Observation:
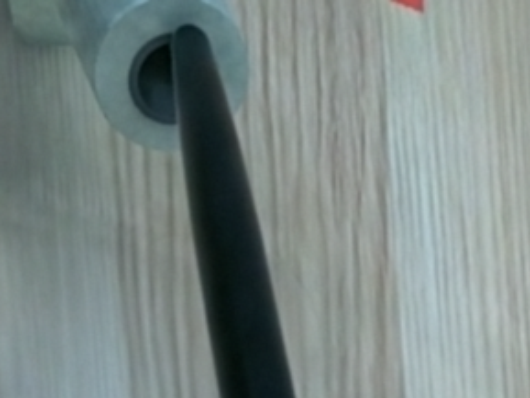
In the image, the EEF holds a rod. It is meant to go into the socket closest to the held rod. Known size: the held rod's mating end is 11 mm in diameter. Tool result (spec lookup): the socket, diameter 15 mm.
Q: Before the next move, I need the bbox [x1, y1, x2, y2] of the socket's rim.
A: [137, 42, 211, 117]

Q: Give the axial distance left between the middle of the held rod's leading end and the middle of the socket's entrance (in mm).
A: 1 mm

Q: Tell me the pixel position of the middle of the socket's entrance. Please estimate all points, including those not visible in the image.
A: (175, 81)

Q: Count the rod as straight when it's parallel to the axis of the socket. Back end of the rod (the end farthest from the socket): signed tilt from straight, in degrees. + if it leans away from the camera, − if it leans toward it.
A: -16°

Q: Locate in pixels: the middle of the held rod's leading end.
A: (190, 39)

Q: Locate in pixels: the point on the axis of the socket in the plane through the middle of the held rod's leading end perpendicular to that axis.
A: (176, 83)

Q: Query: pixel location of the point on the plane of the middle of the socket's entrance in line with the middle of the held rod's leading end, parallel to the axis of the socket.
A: (189, 37)

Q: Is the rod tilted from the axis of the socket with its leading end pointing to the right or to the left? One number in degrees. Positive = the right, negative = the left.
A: 9

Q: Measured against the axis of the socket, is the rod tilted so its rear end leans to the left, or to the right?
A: left

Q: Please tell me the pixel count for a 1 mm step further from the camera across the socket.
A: 4.9

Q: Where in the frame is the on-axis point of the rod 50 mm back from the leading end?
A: (225, 229)

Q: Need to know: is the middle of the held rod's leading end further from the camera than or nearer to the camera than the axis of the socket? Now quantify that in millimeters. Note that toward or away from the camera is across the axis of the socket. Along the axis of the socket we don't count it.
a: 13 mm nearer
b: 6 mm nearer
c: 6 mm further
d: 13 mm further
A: b

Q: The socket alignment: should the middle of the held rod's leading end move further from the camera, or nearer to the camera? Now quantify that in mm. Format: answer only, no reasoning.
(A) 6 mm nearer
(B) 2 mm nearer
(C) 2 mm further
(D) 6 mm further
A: D

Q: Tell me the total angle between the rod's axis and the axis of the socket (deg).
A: 19°
